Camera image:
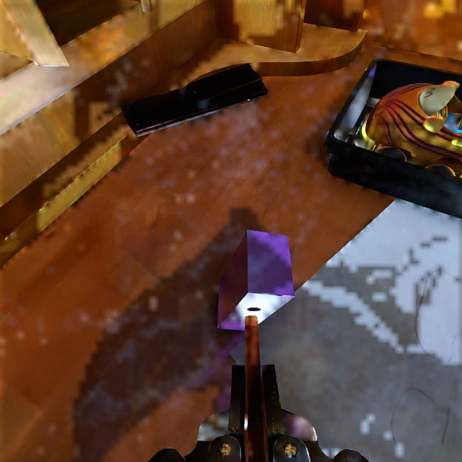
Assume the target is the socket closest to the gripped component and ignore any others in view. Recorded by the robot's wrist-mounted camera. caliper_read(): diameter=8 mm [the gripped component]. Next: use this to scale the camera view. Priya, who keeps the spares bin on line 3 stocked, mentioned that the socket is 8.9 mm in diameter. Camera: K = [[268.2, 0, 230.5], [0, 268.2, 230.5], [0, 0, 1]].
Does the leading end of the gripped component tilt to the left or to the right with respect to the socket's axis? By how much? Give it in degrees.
Left, 1°
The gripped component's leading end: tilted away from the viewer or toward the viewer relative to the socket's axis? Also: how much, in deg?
Toward, 1°
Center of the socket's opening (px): (253, 309)
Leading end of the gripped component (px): (251, 316)
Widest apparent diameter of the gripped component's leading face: 13 px
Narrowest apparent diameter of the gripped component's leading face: 3 px
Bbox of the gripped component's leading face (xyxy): [244, 315, 257, 318]
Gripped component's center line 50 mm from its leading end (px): (255, 418)
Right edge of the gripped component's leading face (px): (257, 316)
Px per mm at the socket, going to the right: 1.6
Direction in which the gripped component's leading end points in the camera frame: [0.00, -0.85, 0.53]
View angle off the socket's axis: 74°
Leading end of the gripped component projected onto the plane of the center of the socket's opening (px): (251, 309)
